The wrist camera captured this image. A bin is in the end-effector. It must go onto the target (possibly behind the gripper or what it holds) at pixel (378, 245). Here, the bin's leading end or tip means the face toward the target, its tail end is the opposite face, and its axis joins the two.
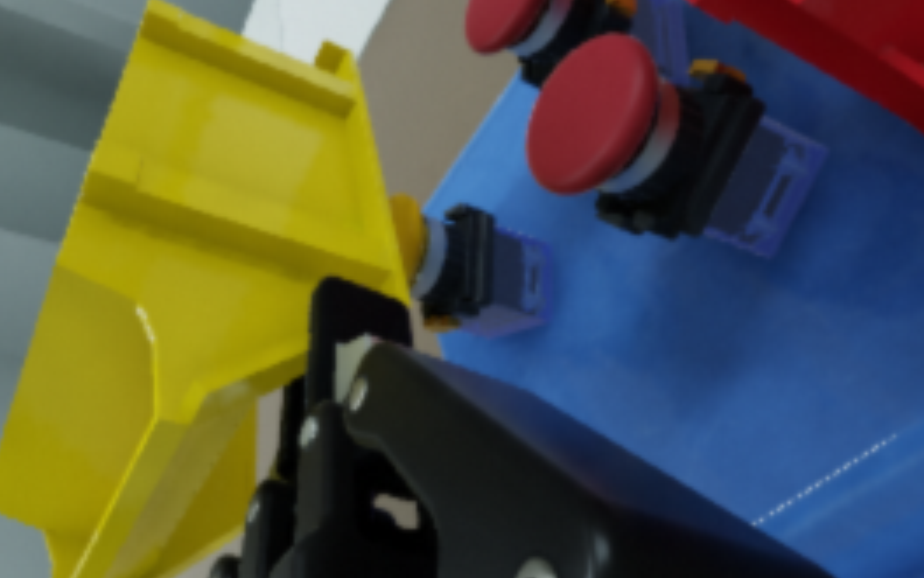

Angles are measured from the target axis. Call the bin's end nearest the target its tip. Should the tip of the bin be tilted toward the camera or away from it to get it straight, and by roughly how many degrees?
Away from the camera, 2°

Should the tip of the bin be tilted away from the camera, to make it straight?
Yes

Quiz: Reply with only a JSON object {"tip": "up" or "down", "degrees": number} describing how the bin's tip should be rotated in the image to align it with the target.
{"tip": "up", "degrees": 2}

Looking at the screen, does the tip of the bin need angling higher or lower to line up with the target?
Higher

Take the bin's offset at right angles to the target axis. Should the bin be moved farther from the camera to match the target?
No

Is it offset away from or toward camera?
Away

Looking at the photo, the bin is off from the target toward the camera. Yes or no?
No

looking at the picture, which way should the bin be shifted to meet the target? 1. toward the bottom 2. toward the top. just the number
2

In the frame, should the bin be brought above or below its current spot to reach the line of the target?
Above

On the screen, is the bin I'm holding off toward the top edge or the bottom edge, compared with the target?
bottom
